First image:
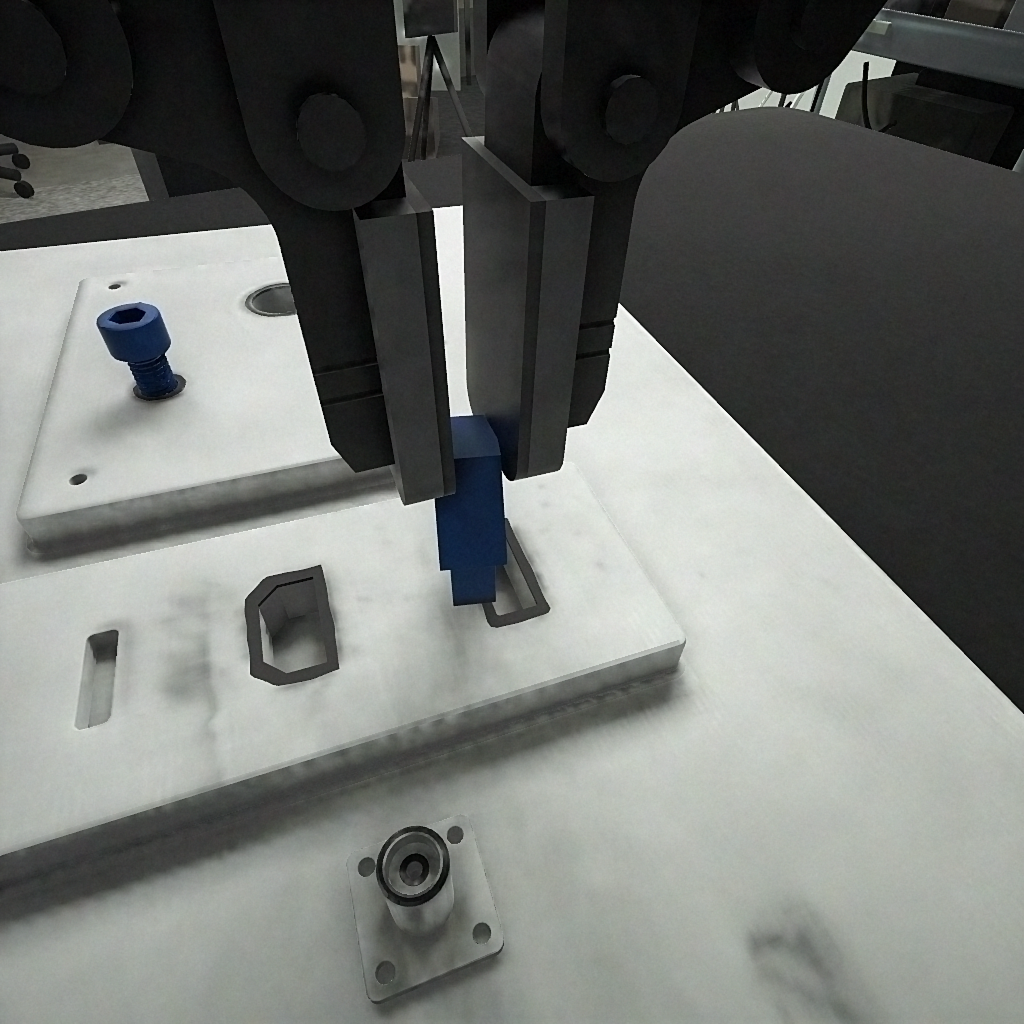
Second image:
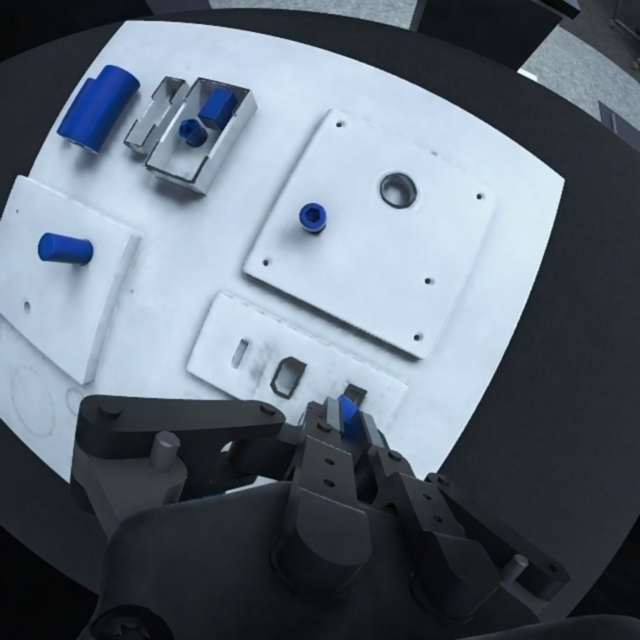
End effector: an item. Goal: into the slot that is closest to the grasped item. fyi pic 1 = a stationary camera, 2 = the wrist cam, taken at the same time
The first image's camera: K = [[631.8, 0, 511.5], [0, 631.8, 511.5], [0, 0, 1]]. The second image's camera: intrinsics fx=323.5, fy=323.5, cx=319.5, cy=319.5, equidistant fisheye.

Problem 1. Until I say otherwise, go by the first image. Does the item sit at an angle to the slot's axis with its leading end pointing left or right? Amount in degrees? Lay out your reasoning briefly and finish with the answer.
Leading end at (469, 560)
20 mm back along its center line: (465, 468)
If it were straight, that would be at (466, 470)
The difference has a component of 1.4 px left
At about 6.92 px/mm, that's 1.4 / 6.92 = 0.2 mm
Its back end leans asin(0.2 / 20) = 1° that way, so its leading end points right
So: right, 1 degree
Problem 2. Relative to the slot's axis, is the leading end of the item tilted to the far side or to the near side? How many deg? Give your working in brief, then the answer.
If it were straight, the item would be seen about 41° from end-on
It's seen about 42° from end-on
Its back end leans 42 - 41 = 1° to the far side, so its leading end points to the near side
So: near side, 1 degree
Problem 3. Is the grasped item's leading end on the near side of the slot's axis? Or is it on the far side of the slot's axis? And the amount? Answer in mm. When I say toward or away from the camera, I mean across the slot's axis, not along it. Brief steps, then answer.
The first image: leading end at (469, 560), slot at (500, 569)
The second image: leading end at (335, 410), slot at (348, 406)
Let g be the gap along the axis, d the offset away from the first image's camera, and s the offset to the right in the first image
s ≈ -5.3 mm
In the first image it looks 1.3 mm out along the axis: 0.64 g + 0.77 d + 0.03 s = 1.3
In the second image it looks 1.0 mm out along the axis: 0.34 g - 0.54 d + 0.77 s = 1.0
Solving: g = 7.7 mm, d = -4.5 mm
So: near side, 4.5 mm
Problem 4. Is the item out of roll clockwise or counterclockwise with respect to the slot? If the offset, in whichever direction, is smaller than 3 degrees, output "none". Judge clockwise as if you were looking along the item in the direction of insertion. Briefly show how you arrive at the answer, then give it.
Across its leading end, its midline runs from (449, 562) to (489, 559)
Matched to the slot, that would run from (450, 565) to (488, 556)
So it's rolled about 12° clockwise
So: clockwise
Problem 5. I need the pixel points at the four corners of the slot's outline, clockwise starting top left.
(464, 536), (502, 527), (539, 605), (497, 616)
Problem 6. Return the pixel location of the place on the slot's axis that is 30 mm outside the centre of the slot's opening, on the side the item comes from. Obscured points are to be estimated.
(502, 438)
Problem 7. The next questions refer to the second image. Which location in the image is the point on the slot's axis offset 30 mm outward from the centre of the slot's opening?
(352, 427)
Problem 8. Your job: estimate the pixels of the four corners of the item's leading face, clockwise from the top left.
(341, 393), (351, 401), (330, 426), (320, 419)
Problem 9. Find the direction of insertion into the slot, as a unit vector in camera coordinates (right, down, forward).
[0.02, -0.07, 1.00]
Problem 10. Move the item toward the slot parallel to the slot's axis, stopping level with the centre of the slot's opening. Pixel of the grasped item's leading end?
(335, 405)
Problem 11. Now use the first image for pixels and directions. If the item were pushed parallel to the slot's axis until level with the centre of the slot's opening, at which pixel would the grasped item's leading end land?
(470, 589)
